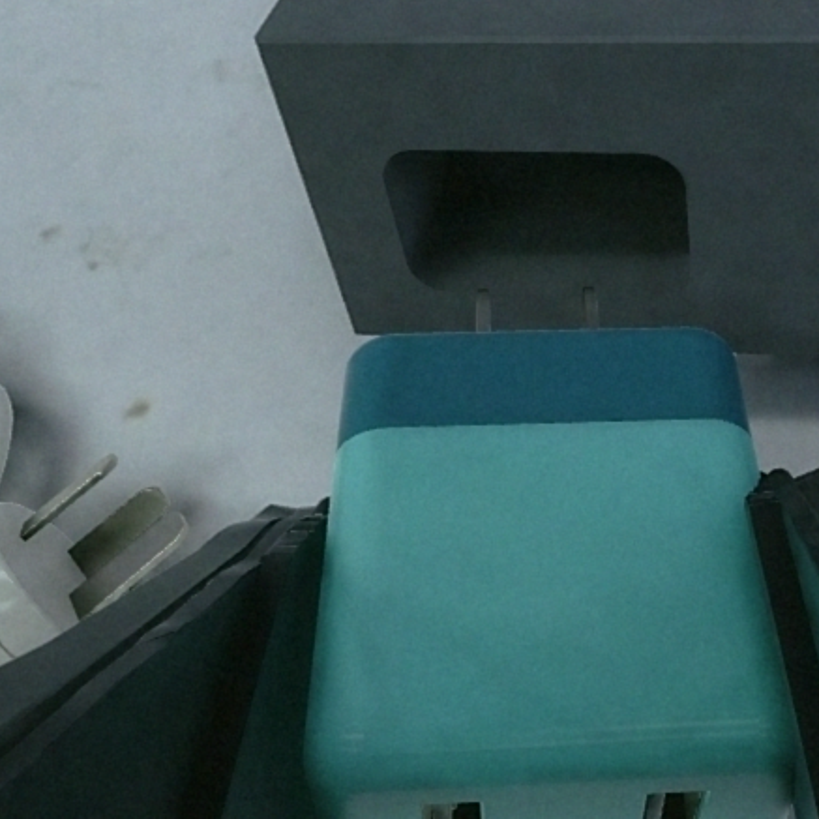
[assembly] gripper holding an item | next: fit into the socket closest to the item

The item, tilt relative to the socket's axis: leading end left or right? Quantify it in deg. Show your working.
Leading end at [535, 297]
50 mm back along its center line: [554, 693]
If it were straight, that would be at [432, 687]
The difference has a component of 119.5 px right
At about 11.0 px/mm, that's 119.5 / 11.0 = 10.9 mm
Its back end leans asin(10.9 / 50) = 13° that way, so its leading end points left
Final answer: 13 degrees left
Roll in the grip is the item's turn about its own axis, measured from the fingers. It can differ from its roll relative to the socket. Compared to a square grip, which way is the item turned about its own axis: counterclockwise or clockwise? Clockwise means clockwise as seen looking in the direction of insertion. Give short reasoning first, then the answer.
Across its leading end, its midline runs from [477, 298] to [593, 296]
Square in the fingers, that would run from [478, 304] to [593, 289]
So it's rolled about 9° clockwise
Final answer: Clockwise
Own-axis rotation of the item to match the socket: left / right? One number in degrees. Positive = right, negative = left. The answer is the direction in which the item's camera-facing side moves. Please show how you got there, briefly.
Across its leading end, its midline runs from [477, 298] to [593, 296]
Matched to the socket, that would run from [478, 304] to [593, 290]
So it's rolled about 8° right
Final answer: -8
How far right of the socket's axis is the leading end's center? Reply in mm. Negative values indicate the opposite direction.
+2.0
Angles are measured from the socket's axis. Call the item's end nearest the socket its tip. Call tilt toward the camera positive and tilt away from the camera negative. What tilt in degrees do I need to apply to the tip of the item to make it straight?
+3°
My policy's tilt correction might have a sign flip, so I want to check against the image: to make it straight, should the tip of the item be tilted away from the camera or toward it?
The tip should be tilted toward the camera.
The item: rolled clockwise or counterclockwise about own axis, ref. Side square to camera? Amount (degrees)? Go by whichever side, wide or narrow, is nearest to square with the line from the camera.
2 degrees clockwise
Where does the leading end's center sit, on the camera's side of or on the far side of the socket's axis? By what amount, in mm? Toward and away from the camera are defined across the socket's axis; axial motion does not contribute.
9.7 mm to the camera's side
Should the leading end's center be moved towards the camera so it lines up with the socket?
No
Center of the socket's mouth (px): [538, 227]
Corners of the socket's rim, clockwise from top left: [374, 149], [683, 154], [693, 301], [414, 290]
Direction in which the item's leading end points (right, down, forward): [-0.06, -0.67, 0.74]
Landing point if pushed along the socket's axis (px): [566, 181]
